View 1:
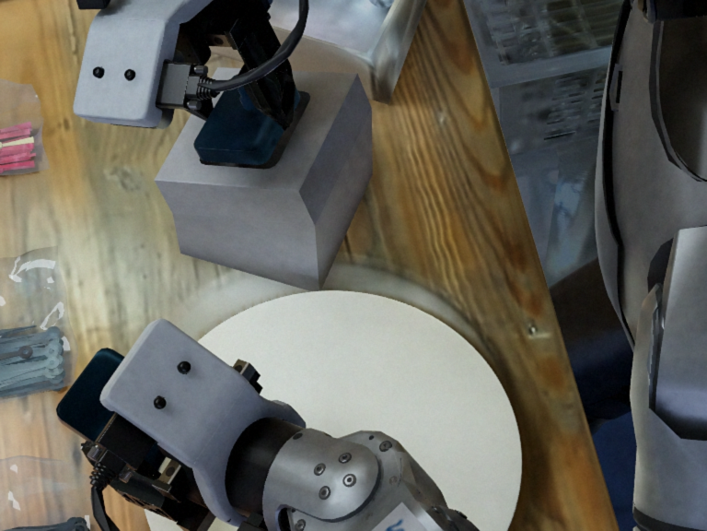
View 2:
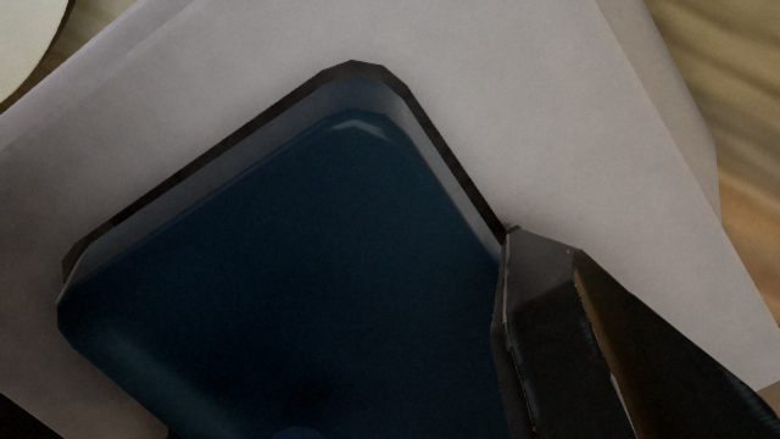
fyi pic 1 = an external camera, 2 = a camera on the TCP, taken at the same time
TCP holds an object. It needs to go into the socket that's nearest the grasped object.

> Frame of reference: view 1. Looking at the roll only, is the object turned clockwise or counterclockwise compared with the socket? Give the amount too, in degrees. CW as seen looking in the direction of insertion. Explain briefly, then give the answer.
Across its leading end, its midline runs from (217, 122) to (286, 126)
Matched to the socket, that would run from (217, 123) to (286, 126)
So it's rolled about 1° clockwise
Final answer: Clockwise, 1°

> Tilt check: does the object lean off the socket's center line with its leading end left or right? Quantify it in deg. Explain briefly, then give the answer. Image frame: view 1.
Leading end at (251, 124)
20 mm back along its center line: (239, 100)
If it were straight, that would be at (239, 99)
The difference has a component of 0.9 px left
At about 1.78 px/mm, that's 0.9 / 1.78 = 0.5 mm
Its back end leans asin(0.5 / 20) = 1° that way, so its leading end points right
Final answer: Right, 1°

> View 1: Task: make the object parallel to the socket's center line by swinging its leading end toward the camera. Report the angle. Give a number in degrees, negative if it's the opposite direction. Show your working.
Leading end at (251, 124)
20 mm back along its center line: (239, 100)
If it were straight, that would be at (239, 99)
The difference has a component of 0.0 px away from the camera
At about 1.11 px/mm, that's 0.0 / 1.11 = 0.0 mm
Its back end leans asin(0.0 / 20) = 0° that way
Final answer: 0

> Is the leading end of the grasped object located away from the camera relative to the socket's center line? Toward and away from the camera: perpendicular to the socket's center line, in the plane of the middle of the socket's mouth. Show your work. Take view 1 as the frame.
View 1: leading end at (251, 124), socket at (256, 125)
View 2: leading end at (355, 330), socket at (356, 331)
Let g be the gap along the axis, d the offset away from view 1's camera, and s the offset to the right in view 1
s ≈ -2.3 mm
In view 1 it looks 1.6 mm out along the axis: 0.77 g + 0.64 d = 1.6
In view 2 it looks -0.1 mm across the axis (right is positive): 0.97 d - 0.23 s = -0.1
Solving: g = 2.6 mm, d = -0.6 mm
Final answer: No
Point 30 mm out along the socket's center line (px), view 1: (238, 87)
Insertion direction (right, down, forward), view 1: [0.29, 0.64, 0.71]
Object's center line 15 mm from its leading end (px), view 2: (357, 413)
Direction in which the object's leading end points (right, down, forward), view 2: [-0.05, -0.51, 0.86]
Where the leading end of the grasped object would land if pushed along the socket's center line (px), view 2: (355, 318)
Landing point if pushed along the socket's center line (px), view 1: (253, 127)

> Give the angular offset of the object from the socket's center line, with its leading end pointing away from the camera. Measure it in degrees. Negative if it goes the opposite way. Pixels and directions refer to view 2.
+1
